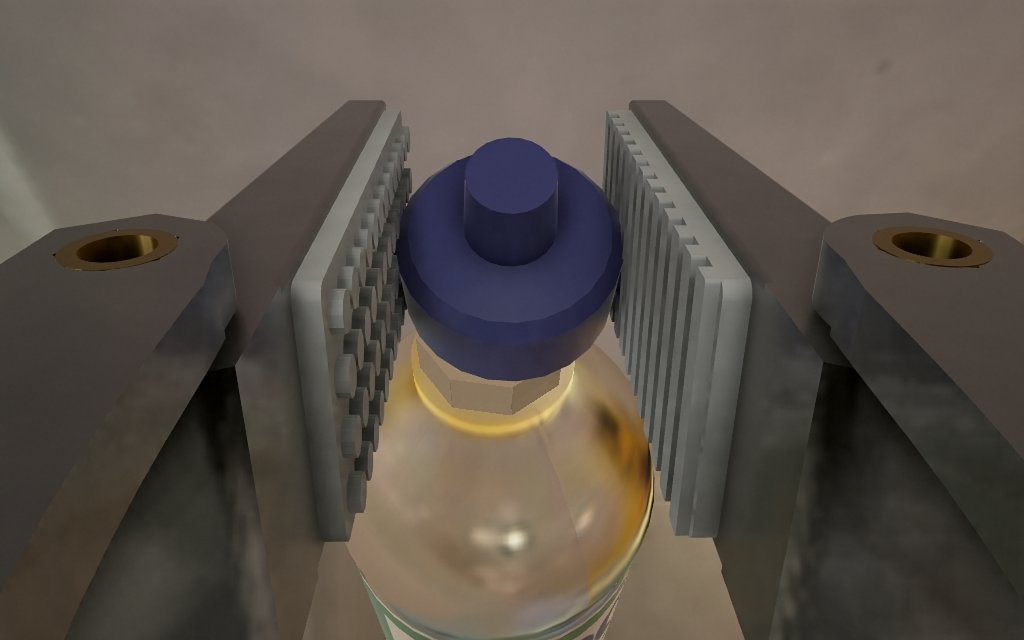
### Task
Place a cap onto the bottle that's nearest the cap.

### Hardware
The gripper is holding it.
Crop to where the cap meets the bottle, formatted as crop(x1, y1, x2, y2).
crop(280, 50, 690, 460)
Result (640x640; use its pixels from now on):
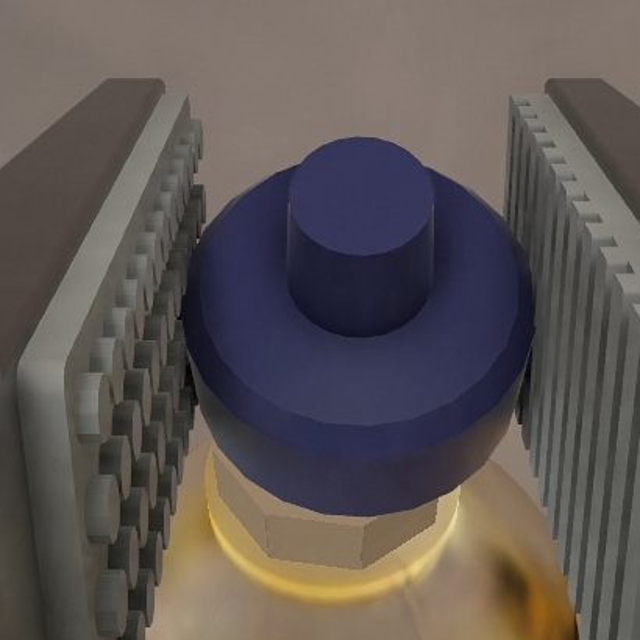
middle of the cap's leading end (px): (357, 366)
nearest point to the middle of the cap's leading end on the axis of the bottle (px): (333, 368)
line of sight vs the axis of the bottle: 36 degrees

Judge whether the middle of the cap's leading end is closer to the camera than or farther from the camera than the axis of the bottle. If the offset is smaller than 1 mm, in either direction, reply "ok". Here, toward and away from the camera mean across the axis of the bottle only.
ok
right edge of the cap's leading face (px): (520, 367)
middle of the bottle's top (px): (333, 425)
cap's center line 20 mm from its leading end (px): (360, 213)
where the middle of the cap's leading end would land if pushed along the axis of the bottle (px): (357, 423)

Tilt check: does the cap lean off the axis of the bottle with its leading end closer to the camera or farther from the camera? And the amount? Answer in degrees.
farther, 10 degrees

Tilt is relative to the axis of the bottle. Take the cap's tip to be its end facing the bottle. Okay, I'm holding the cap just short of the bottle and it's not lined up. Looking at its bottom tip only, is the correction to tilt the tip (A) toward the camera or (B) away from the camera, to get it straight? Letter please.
A
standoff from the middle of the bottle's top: 0.0073 m
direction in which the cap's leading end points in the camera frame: [-0.01, 0.45, 0.90]
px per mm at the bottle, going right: 12.3
